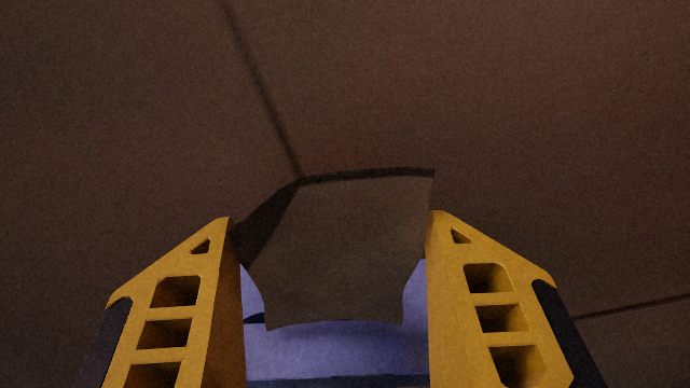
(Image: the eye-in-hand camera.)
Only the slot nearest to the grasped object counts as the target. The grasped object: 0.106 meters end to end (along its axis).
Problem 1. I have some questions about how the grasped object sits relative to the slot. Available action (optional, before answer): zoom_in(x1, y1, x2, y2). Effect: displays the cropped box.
zoom_in(140, 38, 490, 388)
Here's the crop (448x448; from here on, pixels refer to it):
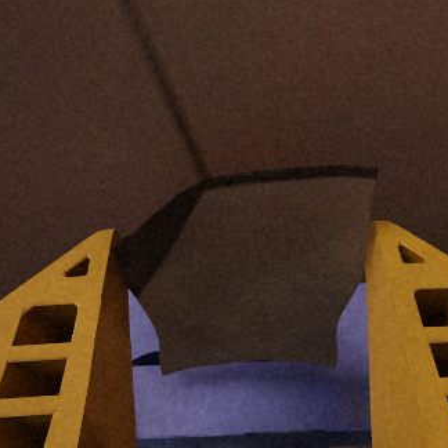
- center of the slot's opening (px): (218, 353)
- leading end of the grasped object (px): (248, 365)
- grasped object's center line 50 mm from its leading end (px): (250, 300)
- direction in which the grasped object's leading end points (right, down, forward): [-0.03, 0.57, 0.82]
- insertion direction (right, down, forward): [-0.04, 0.57, 0.82]
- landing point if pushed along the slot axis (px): (248, 371)

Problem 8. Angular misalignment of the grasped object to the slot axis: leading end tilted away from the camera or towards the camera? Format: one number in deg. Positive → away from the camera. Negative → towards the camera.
0

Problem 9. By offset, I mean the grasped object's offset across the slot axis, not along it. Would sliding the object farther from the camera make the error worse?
No

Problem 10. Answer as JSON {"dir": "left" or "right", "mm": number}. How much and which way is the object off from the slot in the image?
{"dir": "right", "mm": 10.2}

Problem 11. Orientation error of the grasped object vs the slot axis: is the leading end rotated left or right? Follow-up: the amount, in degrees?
right, 1 deg
